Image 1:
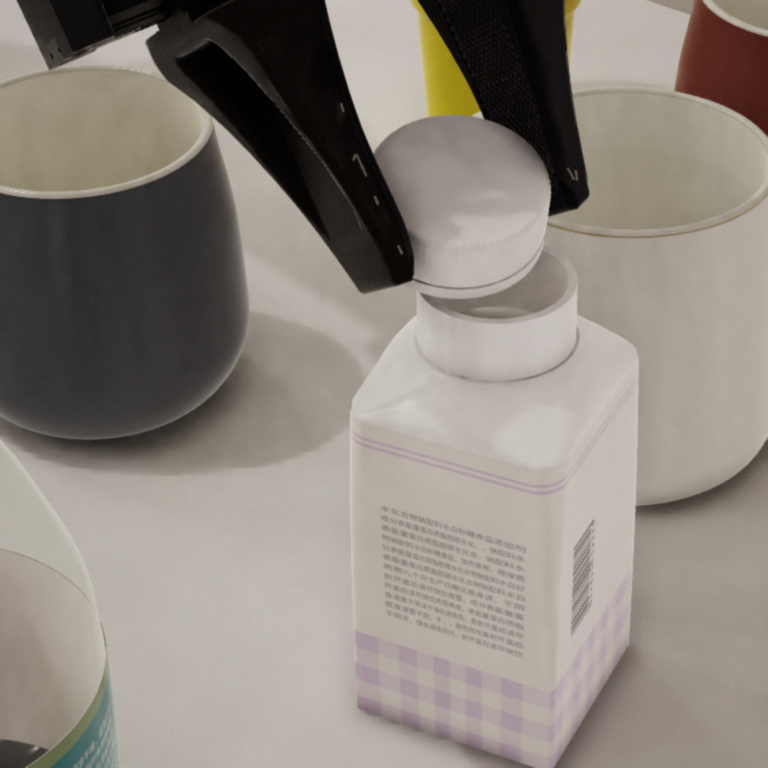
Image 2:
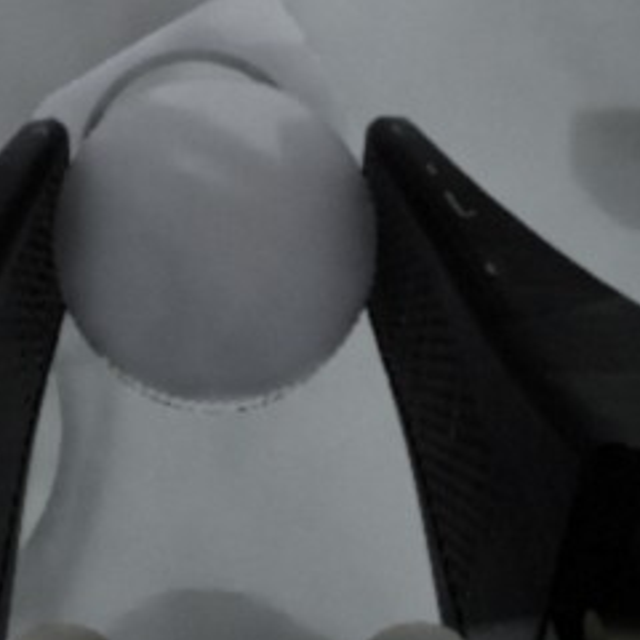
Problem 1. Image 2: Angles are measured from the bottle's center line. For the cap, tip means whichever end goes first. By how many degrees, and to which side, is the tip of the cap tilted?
5° to the left
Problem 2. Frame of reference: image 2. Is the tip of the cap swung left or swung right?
It's swung left.
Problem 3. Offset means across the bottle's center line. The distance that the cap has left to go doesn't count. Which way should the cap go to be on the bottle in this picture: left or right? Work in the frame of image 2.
left
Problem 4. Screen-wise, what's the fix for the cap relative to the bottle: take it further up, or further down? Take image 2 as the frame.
Take it further up on the screen.
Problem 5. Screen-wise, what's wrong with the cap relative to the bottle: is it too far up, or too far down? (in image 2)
It's too far down on the screen.
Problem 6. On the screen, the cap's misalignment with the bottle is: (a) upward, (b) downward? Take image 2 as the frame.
(b) downward
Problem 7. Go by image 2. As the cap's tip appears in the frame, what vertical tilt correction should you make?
Tip tilted up
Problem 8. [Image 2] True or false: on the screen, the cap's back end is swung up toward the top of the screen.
True
